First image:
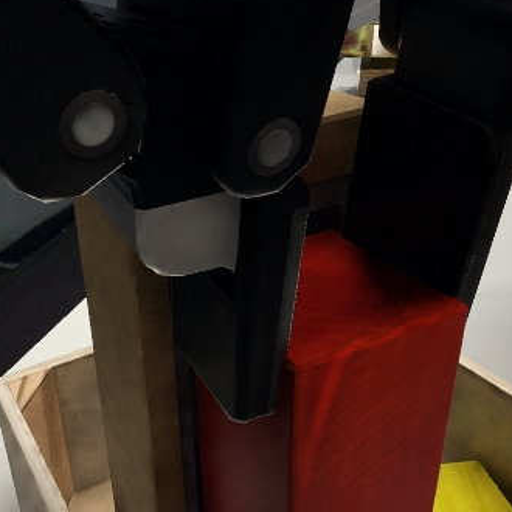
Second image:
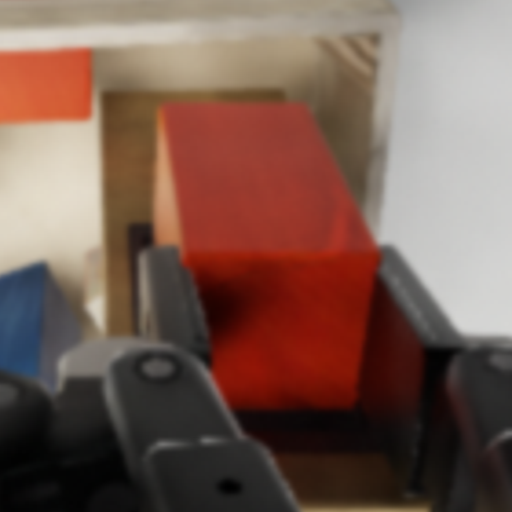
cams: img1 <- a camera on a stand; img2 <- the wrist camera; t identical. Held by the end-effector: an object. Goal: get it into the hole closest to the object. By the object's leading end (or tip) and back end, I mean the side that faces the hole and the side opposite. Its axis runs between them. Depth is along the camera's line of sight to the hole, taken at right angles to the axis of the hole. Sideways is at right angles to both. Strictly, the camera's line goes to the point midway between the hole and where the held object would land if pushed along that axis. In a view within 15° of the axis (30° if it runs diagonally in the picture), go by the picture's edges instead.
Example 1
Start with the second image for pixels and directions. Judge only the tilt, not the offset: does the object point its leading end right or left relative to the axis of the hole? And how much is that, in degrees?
Left, 1 degree

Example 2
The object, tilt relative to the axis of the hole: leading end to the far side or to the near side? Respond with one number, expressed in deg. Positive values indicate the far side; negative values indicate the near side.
-1

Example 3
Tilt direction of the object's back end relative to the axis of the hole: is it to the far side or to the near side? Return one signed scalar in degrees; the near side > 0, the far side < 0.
-1

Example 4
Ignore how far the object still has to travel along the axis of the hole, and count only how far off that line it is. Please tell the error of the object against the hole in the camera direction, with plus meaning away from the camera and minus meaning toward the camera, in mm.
+1.8 mm

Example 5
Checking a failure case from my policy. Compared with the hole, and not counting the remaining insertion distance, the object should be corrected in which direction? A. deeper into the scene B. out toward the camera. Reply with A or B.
B

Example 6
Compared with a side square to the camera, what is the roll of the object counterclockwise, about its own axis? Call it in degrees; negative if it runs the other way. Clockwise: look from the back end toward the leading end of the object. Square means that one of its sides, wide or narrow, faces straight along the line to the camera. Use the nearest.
10

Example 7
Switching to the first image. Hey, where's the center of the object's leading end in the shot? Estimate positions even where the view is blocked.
(262, 381)

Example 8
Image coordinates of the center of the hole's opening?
(264, 370)

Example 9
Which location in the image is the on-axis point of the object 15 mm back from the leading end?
(312, 433)

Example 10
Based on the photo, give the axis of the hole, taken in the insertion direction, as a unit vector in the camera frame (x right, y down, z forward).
[-0.38, -0.36, 0.85]

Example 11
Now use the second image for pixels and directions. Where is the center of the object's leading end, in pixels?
(242, 310)

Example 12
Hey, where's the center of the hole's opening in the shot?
(237, 319)

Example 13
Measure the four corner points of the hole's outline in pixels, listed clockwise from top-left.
(141, 235), (298, 233), (364, 430), (157, 432)

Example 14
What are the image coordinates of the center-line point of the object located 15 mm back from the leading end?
(249, 238)

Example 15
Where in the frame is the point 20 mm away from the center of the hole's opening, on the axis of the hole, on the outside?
(243, 222)

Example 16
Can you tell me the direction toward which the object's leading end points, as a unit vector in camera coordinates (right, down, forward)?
[0.00, 0.88, 0.48]

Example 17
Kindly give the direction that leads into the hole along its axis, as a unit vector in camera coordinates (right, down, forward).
[0.02, 0.87, 0.49]

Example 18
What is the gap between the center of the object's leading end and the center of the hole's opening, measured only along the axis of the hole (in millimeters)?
0.7 mm

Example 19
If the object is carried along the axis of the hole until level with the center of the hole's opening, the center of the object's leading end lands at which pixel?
(242, 314)

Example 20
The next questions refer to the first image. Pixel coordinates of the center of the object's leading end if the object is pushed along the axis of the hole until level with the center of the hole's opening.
(259, 379)
